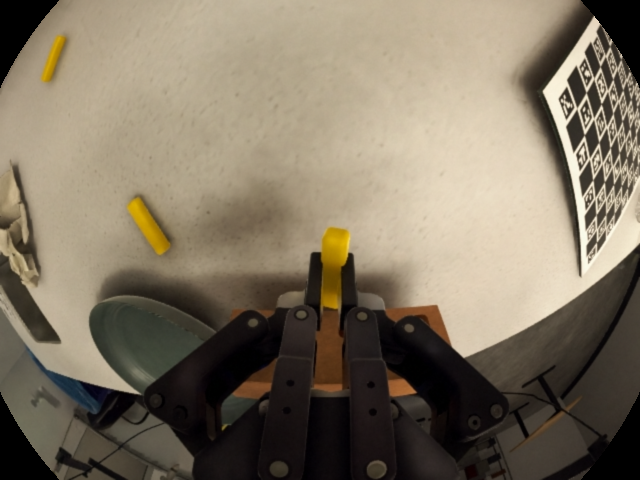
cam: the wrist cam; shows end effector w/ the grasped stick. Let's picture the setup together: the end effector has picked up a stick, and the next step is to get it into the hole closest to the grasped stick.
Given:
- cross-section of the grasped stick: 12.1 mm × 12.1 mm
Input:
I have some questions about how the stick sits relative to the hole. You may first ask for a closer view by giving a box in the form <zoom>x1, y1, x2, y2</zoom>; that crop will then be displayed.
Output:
<zoom>270, 250, 410, 390</zoom>
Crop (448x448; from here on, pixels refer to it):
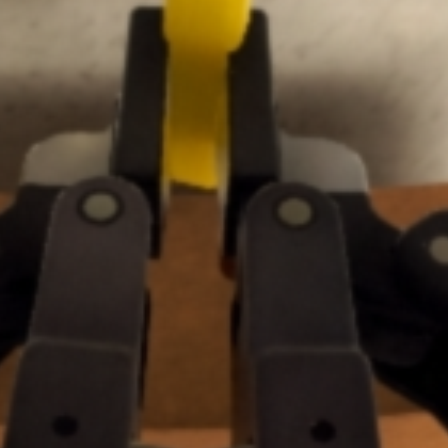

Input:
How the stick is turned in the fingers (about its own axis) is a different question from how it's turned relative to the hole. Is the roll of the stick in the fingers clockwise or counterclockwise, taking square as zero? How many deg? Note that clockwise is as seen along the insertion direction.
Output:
14 degrees clockwise

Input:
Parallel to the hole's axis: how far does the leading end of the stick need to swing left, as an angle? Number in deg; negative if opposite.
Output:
-1

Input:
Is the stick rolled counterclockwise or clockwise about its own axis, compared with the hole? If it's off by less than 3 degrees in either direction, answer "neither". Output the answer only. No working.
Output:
clockwise

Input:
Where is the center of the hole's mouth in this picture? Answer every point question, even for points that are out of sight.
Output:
(253, 250)

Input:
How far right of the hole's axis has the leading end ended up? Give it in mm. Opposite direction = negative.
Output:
-13.0

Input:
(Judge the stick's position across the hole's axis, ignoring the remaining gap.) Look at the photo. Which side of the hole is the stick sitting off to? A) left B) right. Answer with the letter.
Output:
A

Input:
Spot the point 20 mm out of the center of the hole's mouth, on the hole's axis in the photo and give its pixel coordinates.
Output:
(262, 196)

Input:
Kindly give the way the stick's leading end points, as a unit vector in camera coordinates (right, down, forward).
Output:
[-0.01, 0.78, 0.63]

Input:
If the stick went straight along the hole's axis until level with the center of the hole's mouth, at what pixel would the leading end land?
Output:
(193, 222)

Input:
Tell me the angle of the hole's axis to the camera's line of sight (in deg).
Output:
31

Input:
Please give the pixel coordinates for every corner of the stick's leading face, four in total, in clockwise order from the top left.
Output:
(176, 137), (232, 149), (218, 195), (160, 181)

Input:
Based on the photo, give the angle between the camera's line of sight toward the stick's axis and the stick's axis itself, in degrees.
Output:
37

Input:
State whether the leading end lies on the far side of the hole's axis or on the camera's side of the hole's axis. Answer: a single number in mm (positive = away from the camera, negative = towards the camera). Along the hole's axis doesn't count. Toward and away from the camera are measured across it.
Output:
5.5

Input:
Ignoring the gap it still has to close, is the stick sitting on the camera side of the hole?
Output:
No

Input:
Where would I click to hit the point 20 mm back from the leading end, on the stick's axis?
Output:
(202, 96)

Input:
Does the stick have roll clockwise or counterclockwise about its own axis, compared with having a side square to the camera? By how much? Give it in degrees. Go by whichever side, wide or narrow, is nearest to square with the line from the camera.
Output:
11 degrees clockwise

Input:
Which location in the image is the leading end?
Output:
(197, 165)

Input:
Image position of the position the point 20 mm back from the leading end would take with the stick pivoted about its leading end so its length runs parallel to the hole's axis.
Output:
(200, 96)

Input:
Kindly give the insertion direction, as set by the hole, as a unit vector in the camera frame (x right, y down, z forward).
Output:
[0.00, 0.78, 0.63]

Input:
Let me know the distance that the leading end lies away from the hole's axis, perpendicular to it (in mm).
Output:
14.1
